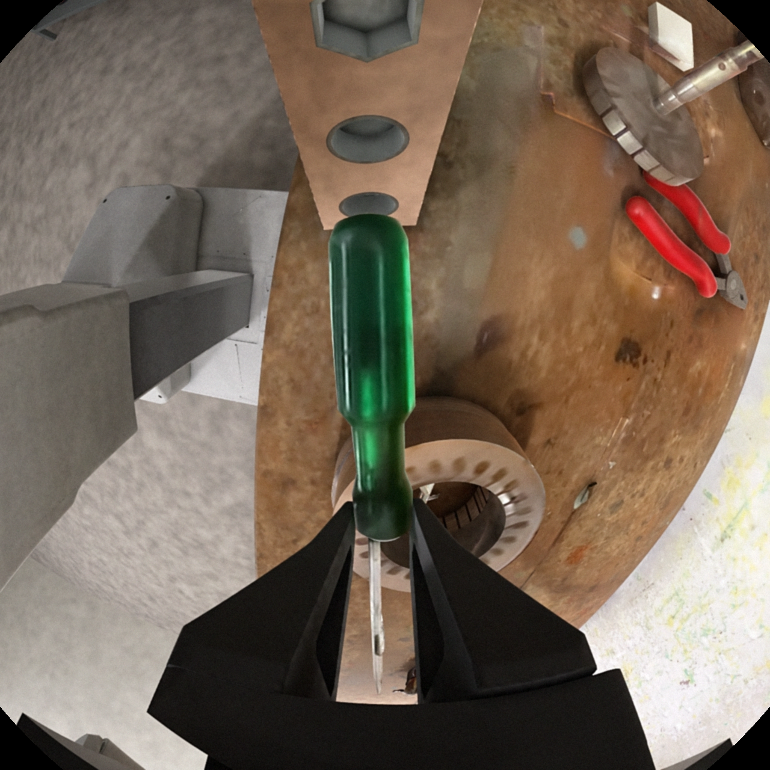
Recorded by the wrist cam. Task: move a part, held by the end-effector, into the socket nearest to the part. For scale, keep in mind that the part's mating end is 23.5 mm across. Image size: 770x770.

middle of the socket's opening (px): (367, 141)
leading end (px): (367, 217)
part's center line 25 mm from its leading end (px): (370, 297)
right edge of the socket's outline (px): (404, 140)
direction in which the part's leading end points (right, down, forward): [-0.05, -0.99, -0.12]
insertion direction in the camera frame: [-0.06, -1.00, -0.02]
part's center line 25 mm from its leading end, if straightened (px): (371, 295)
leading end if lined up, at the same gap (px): (372, 220)
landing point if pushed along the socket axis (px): (363, 137)

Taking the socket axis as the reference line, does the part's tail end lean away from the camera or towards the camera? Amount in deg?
5.5 deg away

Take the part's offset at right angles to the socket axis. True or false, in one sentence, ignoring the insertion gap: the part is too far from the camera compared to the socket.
False, it is not too far from the camera.

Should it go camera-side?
No.

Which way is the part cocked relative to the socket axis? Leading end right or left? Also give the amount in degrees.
0.7 deg right
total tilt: 5.6 deg
